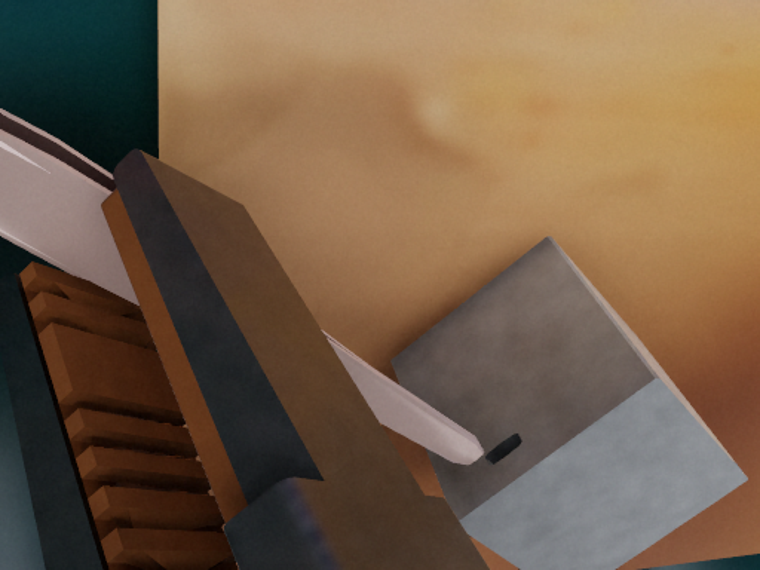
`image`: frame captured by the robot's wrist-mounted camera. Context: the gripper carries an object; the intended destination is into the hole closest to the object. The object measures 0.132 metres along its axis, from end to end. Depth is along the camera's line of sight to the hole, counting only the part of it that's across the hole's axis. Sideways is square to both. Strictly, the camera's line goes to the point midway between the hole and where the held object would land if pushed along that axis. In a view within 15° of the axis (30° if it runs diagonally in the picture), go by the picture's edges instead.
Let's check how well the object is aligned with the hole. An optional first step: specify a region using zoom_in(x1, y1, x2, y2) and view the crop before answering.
zoom_in(360, 290, 590, 520)
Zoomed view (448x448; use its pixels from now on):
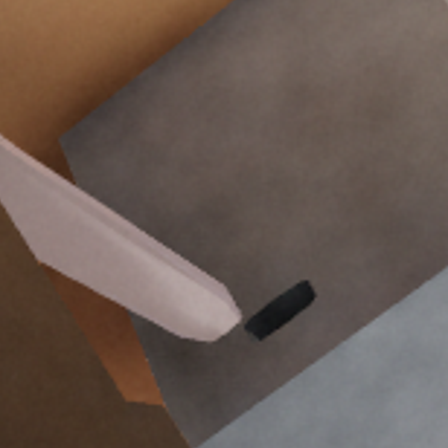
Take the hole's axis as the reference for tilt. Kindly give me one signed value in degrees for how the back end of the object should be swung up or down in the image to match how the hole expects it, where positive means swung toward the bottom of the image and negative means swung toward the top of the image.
-4.0°
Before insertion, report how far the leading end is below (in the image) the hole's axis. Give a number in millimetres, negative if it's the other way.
3.7
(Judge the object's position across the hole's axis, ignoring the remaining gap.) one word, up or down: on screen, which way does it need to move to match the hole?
up
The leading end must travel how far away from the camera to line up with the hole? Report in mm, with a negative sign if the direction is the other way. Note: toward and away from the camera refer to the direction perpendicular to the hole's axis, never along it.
-0.9
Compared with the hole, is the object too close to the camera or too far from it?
Too far
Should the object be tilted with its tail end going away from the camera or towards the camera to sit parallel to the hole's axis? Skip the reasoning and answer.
away
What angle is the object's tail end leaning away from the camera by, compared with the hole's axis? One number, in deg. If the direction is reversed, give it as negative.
-4.5
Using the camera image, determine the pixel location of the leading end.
[222, 323]
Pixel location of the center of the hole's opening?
[279, 311]
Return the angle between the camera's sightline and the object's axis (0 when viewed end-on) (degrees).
38.2 degrees
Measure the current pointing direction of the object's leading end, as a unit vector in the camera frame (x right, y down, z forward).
[0.61, 0.46, 0.65]
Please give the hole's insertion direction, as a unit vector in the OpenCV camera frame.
[0.61, 0.54, 0.58]
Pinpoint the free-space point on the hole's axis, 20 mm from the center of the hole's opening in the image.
[142, 200]
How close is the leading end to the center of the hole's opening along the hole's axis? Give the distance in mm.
3.7 mm
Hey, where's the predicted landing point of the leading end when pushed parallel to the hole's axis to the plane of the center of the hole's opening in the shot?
[246, 341]
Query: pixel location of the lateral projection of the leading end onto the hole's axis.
[256, 292]
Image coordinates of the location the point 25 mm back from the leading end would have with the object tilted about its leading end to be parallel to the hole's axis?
[36, 180]
